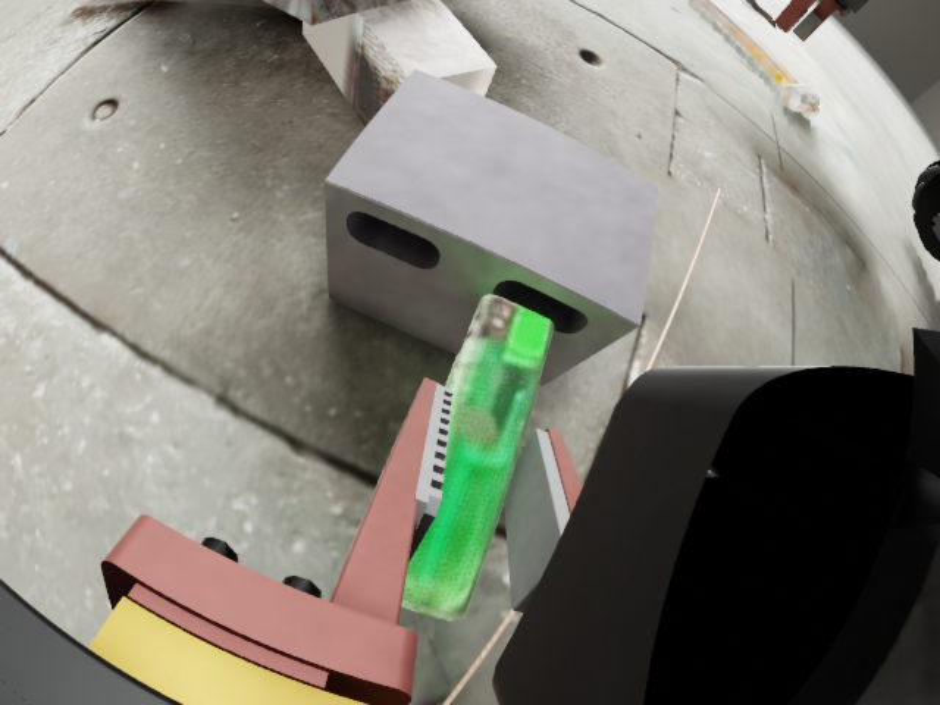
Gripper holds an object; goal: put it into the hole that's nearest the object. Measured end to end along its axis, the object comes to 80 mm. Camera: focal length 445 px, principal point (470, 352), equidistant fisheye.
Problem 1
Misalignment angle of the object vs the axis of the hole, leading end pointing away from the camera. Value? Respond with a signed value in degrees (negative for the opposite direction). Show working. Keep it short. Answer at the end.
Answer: If it were straight, the object would be seen about 61° from end-on
It's seen about 61° from end-on
Its back end leans 61 - 61 = 0°
Answer: 0
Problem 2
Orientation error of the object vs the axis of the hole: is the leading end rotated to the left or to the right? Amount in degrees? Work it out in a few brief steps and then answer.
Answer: Leading end at (516, 314)
50 mm back along its center line: (457, 491)
If it were straight, that would be at (455, 490)
The difference has a component of 1.9 px to the right
At about 4.2 px/mm, that's 1.9 / 4.2 = 0.5 mm
Its back end leans asin(0.5 / 50) = 1° that way, so its leading end points to the left
Answer: Left, 1 degree
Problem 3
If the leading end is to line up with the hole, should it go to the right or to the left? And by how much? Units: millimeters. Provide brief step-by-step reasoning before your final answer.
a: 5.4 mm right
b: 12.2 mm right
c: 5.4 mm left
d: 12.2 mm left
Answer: Leading end at (516, 314), hole at (540, 308)
Gap along the axis ≈ 0.2 mm
Pushed straight in, it lands at (517, 314)
Its miss has a component of 20.1 px to the left
Scale that way ≈ 3.72 px/mm
Offset = 20.1 / 3.72 = 5.4 mm
Answer: a
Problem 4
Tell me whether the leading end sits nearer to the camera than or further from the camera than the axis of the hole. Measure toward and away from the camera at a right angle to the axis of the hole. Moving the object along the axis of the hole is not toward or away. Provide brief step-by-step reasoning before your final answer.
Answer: Leading end at (516, 314), hole at (540, 308)
Gap along the axis ≈ 0.2 mm
Pushed straight in, it lands at (517, 314)
Its miss has a component of 12.6 px further from the camera
Scale that way ≈ 1.88 px/mm
Offset = 12.6 / 1.88 = 6.7 mm
Answer: Further
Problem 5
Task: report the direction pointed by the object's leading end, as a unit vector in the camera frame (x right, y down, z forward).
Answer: [0.32, -0.87, 0.38]
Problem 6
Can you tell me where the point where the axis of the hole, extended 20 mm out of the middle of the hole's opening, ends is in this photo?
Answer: (518, 376)
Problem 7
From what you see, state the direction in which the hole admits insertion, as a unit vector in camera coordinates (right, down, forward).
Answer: [0.33, -0.86, 0.39]
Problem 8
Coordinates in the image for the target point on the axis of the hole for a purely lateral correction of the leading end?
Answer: (539, 309)
